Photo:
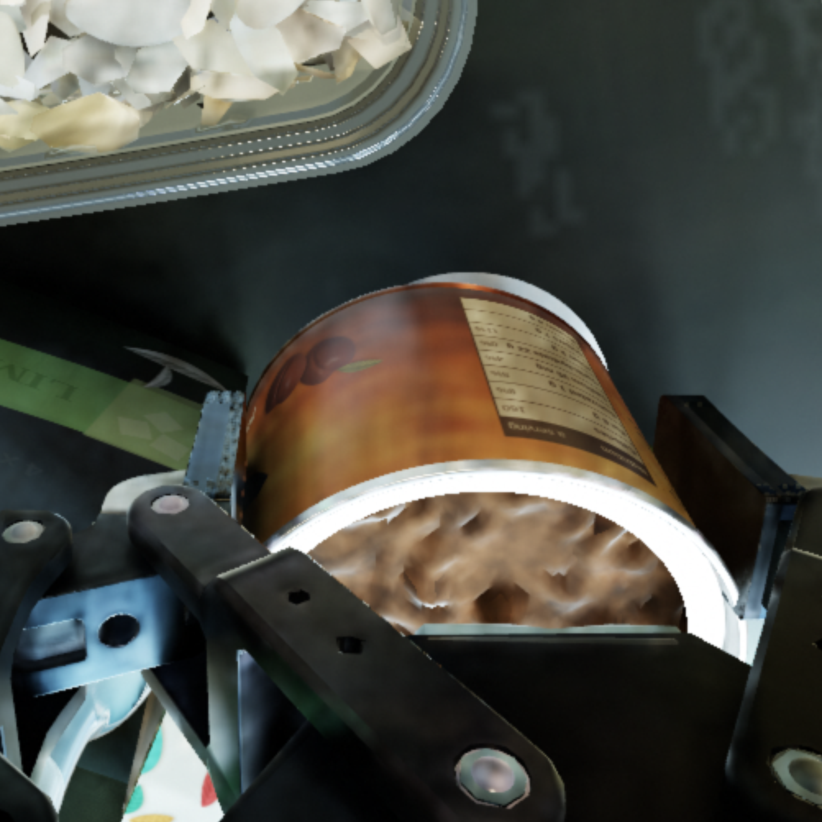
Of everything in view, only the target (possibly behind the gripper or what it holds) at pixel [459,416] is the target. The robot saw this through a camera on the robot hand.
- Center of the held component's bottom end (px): (428, 450)
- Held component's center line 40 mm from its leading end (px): (453, 582)
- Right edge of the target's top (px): (609, 373)
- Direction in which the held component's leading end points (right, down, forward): [0.02, -0.47, 0.88]
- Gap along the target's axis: 12.5 mm
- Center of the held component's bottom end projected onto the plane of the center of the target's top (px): (421, 425)
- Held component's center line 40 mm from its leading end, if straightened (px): (456, 559)

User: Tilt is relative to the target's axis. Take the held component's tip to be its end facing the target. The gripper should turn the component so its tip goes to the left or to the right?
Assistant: So the tip goes to the left.

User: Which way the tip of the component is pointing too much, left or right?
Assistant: It points too much to the right.

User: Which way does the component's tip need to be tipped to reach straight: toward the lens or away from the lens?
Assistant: Away from the lens, by 7°.

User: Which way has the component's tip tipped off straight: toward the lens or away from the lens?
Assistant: Toward the lens, by 7°.

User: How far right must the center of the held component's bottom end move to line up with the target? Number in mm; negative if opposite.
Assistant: 9.2

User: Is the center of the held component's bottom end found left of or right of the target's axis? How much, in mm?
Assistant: Left, 9.2 mm
